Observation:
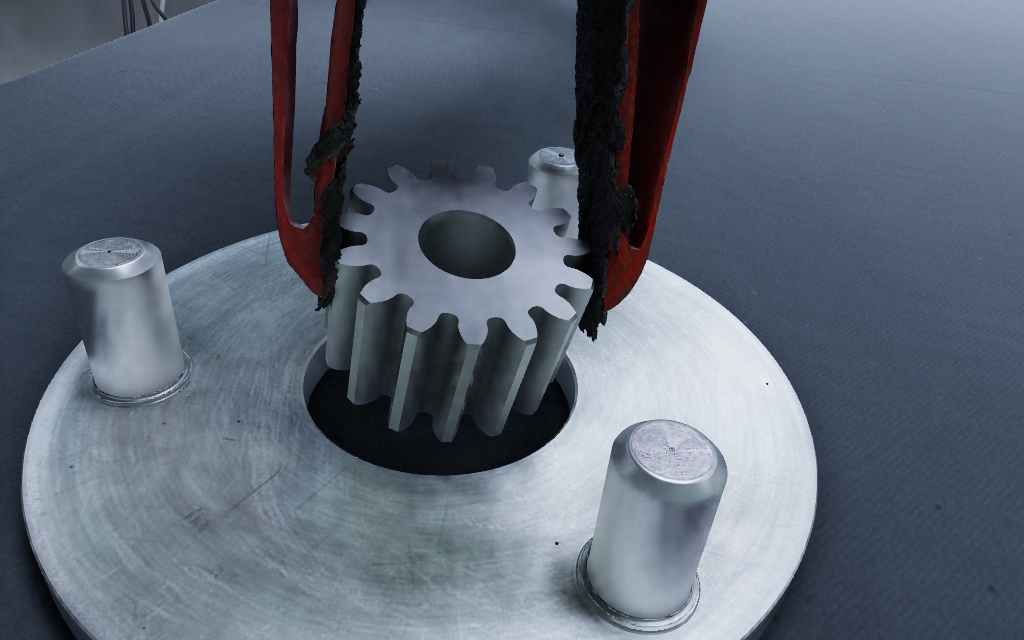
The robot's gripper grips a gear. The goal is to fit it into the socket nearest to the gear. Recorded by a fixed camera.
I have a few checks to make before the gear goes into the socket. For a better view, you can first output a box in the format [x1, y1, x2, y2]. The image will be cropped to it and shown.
[210, 10, 760, 560]
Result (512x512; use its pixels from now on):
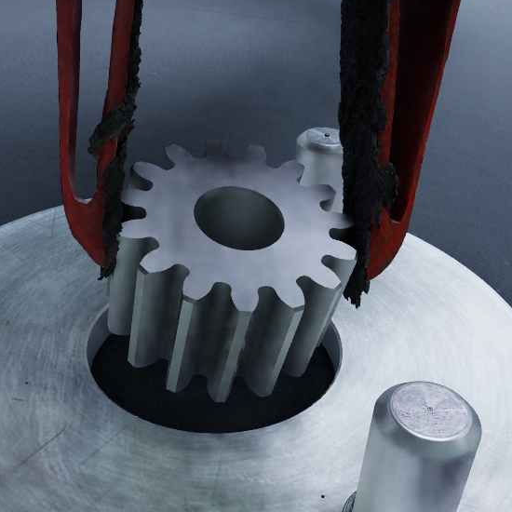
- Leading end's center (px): x=216, y=310
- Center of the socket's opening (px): x=215, y=339
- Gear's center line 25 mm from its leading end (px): x=239, y=217
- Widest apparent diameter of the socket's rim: 254 px
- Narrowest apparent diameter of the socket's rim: 159 px
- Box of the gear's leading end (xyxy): [106, 233, 319, 401]
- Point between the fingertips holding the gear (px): x=231, y=270
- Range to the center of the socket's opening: 14.3 cm
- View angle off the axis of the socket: 51.4°
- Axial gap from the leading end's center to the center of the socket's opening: 8 mm
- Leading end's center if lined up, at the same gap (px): x=216, y=309
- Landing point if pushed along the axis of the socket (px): x=215, y=341

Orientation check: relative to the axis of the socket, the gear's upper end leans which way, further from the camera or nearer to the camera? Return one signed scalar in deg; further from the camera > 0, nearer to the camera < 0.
-14.1

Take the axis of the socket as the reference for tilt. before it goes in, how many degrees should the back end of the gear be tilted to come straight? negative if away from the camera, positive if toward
-14.1°

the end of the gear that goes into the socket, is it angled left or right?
left
